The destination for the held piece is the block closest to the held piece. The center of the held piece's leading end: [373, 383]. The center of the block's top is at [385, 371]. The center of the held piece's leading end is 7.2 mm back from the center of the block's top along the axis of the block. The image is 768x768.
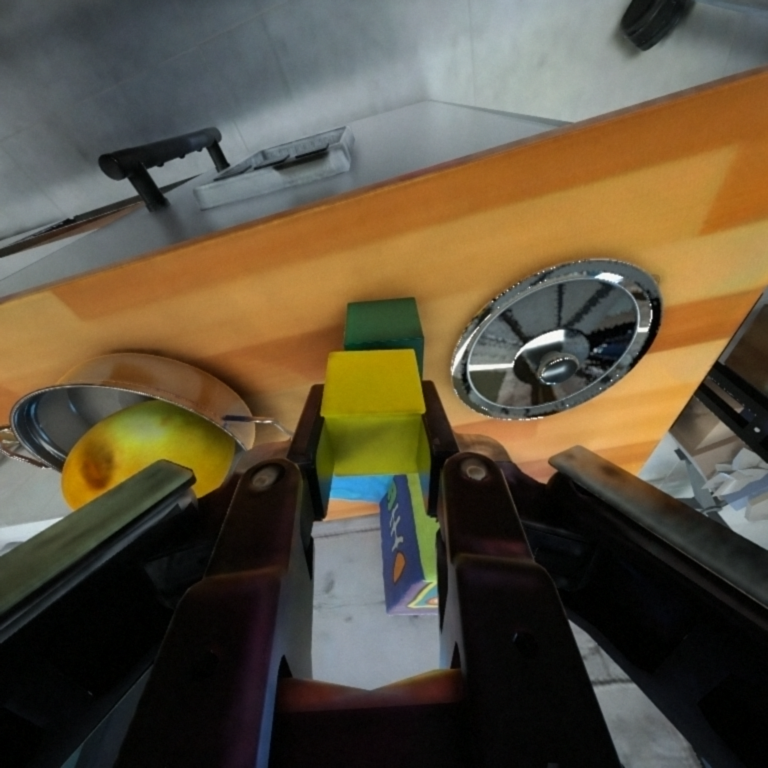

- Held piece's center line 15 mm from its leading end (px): [374, 414]
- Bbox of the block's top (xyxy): [342, 336, 425, 400]
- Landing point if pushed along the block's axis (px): [373, 370]
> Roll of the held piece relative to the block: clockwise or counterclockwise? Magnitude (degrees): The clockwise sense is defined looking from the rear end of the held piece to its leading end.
2.5 deg clockwise
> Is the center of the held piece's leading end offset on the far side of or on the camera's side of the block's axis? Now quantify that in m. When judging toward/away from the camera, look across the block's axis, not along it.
0.0009 m to the camera's side
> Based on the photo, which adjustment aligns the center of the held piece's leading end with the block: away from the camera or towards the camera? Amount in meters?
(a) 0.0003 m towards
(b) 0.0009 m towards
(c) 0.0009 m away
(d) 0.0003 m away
c
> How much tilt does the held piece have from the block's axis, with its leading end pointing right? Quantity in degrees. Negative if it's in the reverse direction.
0.3
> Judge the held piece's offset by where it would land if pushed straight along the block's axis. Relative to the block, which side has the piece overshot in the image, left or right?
Left
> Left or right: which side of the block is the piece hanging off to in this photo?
left
